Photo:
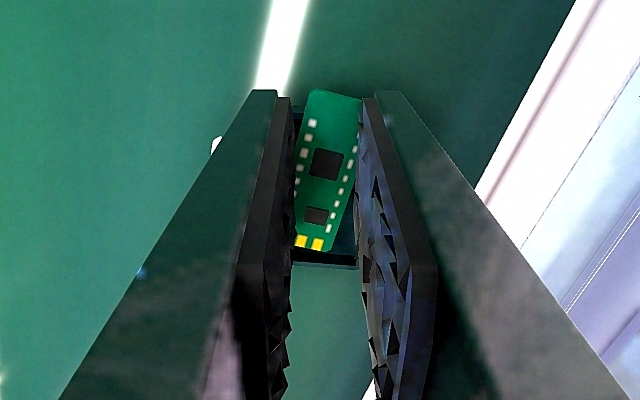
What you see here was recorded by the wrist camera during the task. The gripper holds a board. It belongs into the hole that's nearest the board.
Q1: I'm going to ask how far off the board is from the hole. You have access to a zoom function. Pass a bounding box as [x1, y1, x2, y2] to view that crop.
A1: [150, 0, 530, 380]
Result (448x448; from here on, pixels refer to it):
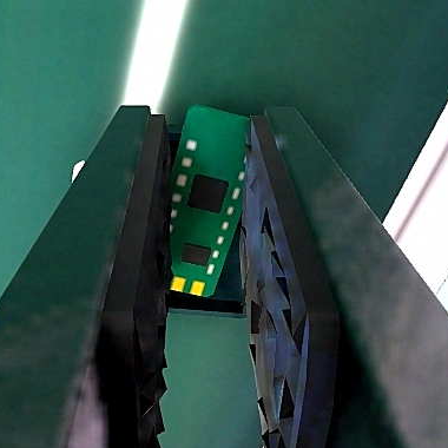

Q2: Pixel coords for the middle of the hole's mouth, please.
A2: (207, 233)

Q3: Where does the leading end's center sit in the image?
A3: (201, 207)

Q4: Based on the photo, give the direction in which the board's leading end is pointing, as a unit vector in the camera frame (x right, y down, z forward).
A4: [-0.01, -0.50, 0.86]

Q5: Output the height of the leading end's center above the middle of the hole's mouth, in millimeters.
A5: 6.5

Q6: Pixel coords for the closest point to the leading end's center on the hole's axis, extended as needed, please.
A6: (202, 254)

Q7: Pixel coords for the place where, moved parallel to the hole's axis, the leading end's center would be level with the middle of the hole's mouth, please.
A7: (206, 187)

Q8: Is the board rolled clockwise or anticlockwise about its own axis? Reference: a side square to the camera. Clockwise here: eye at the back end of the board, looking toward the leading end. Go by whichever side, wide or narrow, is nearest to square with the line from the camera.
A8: clockwise

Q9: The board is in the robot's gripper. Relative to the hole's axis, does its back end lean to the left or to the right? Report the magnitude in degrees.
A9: 7° right

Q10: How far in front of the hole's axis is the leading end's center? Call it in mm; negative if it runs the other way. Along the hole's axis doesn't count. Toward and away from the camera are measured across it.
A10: 7.8

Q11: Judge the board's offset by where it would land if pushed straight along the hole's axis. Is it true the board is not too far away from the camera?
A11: Yes
